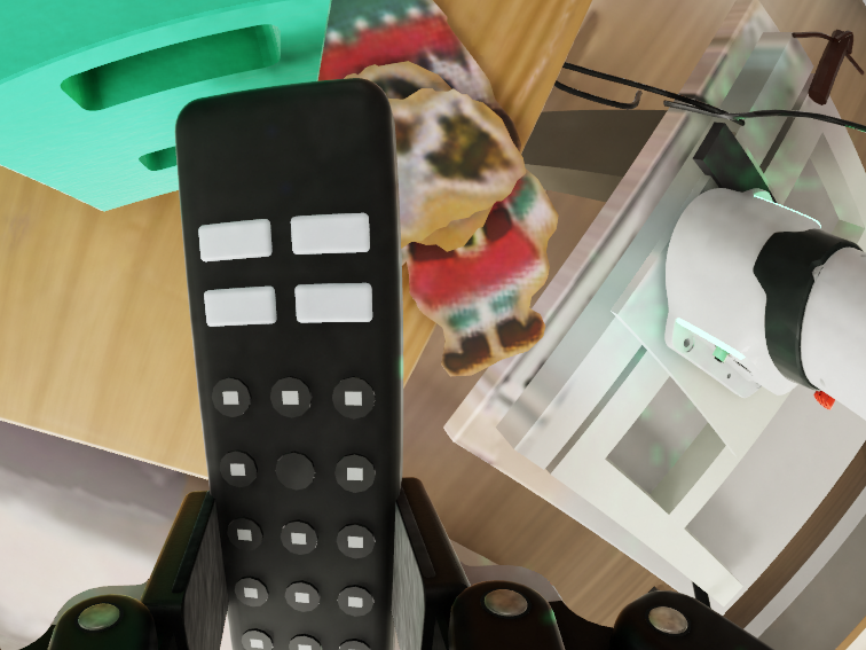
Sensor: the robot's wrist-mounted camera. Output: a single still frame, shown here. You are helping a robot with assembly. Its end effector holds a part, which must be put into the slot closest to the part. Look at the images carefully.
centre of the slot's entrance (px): (173, 67)
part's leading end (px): (284, 93)
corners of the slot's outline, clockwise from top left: (53, 82), (280, 21), (280, 64), (88, 114)
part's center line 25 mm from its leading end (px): (294, 244)
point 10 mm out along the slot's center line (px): (185, 121)
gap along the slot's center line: 8.0 mm
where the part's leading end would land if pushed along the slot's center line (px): (273, 51)
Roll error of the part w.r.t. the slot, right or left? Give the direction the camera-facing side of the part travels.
left
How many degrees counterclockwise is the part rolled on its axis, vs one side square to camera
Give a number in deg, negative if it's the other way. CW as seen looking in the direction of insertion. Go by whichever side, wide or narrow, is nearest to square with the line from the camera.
13
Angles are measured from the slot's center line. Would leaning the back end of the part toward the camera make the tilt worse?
No
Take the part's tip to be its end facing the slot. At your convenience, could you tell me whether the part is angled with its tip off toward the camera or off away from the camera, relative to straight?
Toward
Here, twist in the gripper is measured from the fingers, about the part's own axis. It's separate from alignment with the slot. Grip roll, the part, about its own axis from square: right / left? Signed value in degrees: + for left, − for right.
12
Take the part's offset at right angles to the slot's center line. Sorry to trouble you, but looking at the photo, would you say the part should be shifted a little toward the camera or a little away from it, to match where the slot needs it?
toward
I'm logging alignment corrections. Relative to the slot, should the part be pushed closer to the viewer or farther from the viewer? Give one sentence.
It should be pushed closer to the viewer.
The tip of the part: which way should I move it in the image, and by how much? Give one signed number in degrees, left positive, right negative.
8°
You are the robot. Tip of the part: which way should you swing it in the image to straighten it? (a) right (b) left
b
